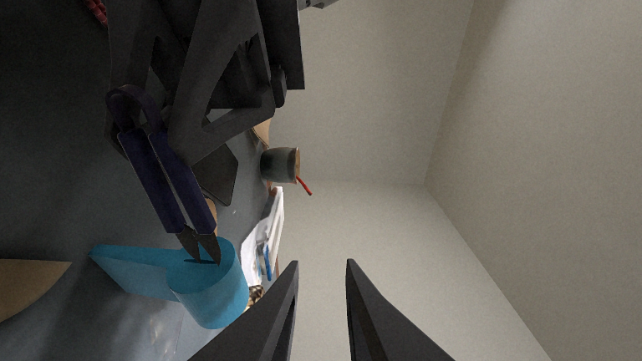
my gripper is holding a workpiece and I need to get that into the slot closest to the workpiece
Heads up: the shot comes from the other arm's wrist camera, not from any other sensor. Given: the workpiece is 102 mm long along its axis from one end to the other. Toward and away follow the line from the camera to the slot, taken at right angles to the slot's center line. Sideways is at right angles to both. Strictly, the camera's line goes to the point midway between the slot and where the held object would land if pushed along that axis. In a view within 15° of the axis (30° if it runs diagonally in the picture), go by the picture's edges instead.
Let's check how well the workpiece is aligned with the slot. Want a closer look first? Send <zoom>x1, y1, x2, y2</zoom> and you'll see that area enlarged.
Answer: <zoom>130, 130, 290, 290</zoom>
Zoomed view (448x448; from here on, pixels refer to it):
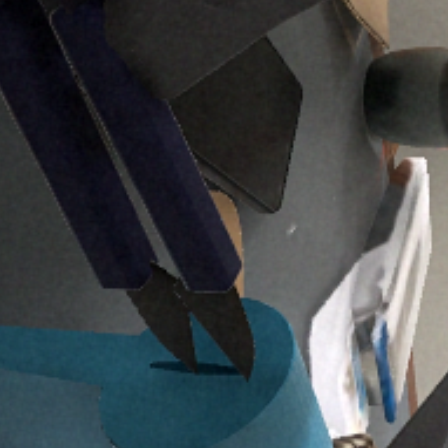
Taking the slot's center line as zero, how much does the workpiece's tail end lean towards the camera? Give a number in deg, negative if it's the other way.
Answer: 0
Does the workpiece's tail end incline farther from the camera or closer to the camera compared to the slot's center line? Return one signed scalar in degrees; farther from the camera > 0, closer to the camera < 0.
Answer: 0
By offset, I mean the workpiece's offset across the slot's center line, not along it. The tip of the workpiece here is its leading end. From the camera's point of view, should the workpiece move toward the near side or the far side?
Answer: Toward the far side.
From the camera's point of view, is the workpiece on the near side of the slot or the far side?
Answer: The near side.
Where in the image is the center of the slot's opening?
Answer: (200, 368)
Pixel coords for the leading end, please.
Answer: (223, 378)
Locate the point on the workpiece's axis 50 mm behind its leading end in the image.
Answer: (139, 206)
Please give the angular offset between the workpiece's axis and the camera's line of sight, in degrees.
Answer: 39 deg
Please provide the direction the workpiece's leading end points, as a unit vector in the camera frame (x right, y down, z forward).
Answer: [-0.02, 0.80, 0.60]
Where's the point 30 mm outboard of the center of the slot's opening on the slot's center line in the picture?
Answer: (152, 278)
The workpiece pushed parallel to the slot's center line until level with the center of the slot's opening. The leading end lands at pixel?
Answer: (227, 386)
